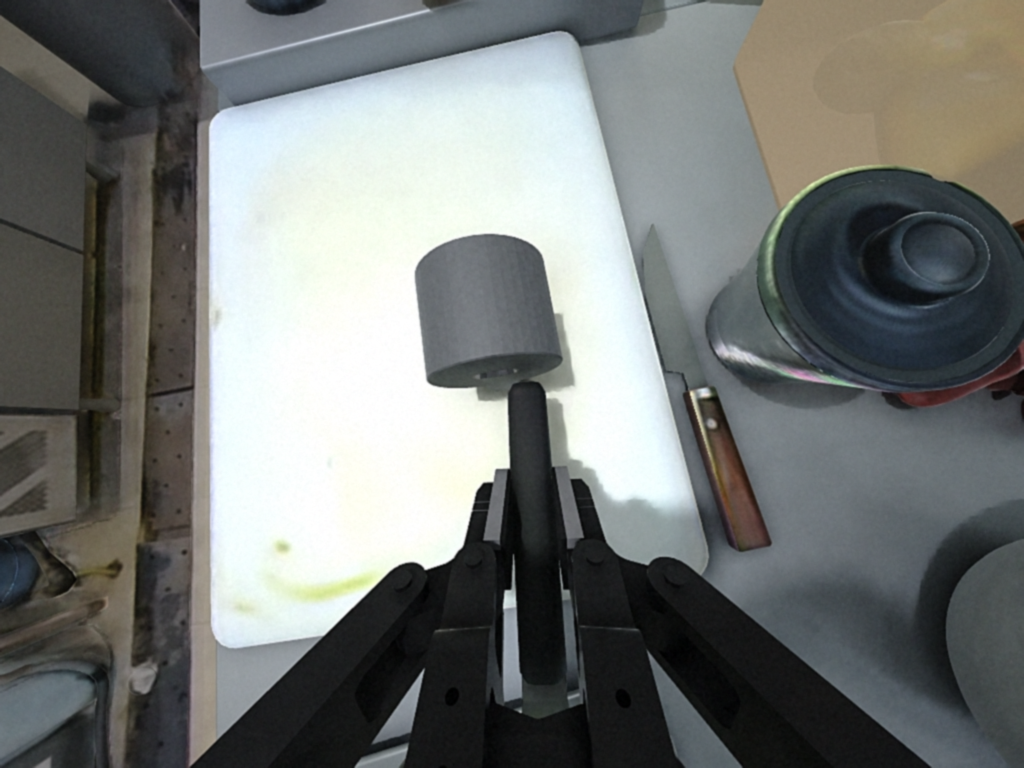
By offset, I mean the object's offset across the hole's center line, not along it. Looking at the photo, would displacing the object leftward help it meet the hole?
Yes
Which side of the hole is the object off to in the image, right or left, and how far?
Right, 12.6 mm
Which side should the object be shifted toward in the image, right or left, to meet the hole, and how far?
Left, 12.6 mm
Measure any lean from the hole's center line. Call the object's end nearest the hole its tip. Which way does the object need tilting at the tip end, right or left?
Left
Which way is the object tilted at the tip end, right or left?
Right
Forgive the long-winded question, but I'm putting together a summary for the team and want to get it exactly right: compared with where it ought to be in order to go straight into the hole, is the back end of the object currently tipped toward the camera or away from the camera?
Toward
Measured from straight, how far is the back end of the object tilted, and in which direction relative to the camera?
15°, toward the camera
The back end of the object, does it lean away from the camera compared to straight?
No
